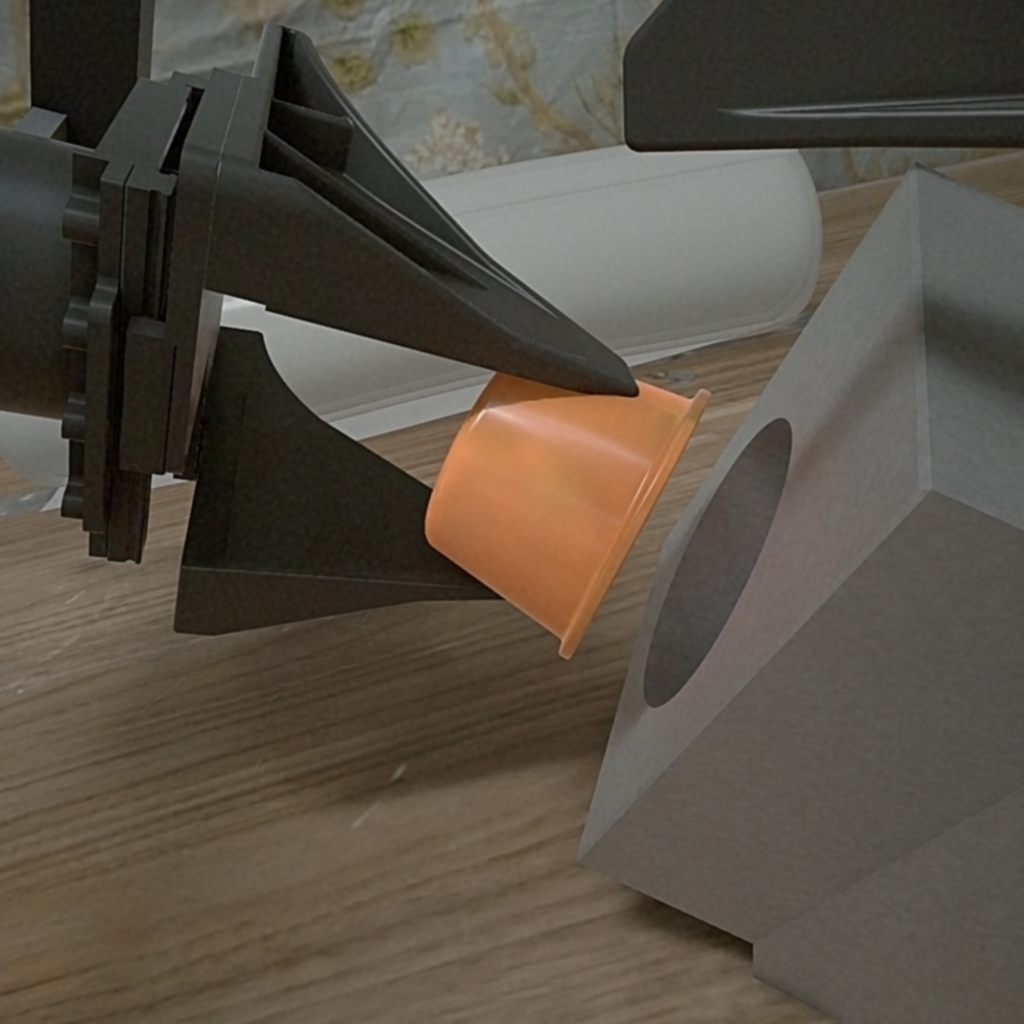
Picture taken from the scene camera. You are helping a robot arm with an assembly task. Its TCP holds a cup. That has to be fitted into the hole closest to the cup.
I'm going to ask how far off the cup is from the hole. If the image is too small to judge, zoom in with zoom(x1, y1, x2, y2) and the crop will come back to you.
zoom(460, 300, 930, 770)
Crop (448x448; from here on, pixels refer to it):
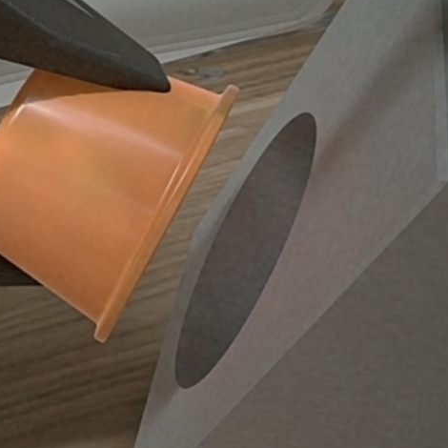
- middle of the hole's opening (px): [239, 249]
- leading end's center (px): [171, 217]
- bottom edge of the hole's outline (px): [177, 383]
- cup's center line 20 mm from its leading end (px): [90, 174]
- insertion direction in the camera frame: [0.91, 0.41, -0.02]
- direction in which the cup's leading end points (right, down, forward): [0.87, 0.47, -0.12]
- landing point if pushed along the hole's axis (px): [239, 248]
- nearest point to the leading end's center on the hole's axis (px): [171, 218]
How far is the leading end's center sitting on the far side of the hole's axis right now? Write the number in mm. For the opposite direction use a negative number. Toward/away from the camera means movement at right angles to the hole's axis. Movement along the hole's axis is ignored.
0.3
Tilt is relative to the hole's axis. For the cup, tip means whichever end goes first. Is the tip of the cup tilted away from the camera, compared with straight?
No
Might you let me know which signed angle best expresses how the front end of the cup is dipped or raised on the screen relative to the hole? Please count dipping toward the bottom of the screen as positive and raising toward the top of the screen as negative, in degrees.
+4°
